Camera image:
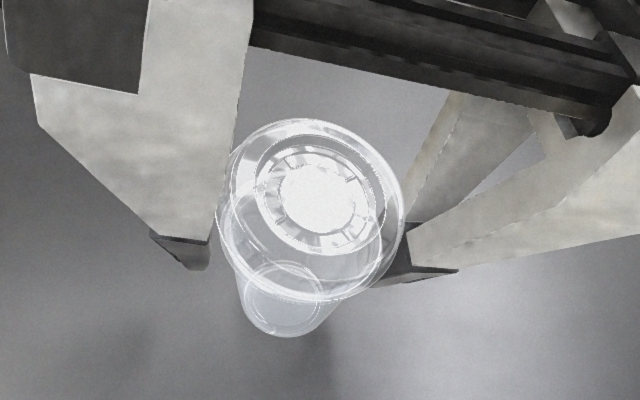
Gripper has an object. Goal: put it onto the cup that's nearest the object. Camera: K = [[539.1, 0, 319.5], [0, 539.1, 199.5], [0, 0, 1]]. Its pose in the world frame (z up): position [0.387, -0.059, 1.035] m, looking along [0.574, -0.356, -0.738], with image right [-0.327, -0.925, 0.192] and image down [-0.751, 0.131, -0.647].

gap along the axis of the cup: 12 mm

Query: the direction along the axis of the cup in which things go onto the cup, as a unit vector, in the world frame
[0.00, 0.00, -1.00]

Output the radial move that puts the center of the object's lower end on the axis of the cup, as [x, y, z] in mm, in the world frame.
[2.3, -1.0, 0.0]

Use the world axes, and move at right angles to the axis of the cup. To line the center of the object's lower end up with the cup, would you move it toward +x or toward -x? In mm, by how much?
2 mm +x
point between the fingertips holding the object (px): [285, 270]
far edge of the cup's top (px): [320, 171]
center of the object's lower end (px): [311, 207]
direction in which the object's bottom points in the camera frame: [-0.31, 0.48, 0.82]

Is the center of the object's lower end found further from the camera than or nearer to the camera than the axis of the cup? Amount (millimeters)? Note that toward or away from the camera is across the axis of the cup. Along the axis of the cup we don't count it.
3 mm nearer

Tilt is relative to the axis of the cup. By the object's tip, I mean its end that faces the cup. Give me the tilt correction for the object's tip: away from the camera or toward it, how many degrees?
Toward the camera, 8.9°
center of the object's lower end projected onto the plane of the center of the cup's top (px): [303, 236]
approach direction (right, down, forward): [-0.19, 0.65, 0.74]
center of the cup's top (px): [304, 228]

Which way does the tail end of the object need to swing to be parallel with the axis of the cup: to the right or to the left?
left

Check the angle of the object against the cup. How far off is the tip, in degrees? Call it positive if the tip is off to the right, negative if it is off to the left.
-9.0°
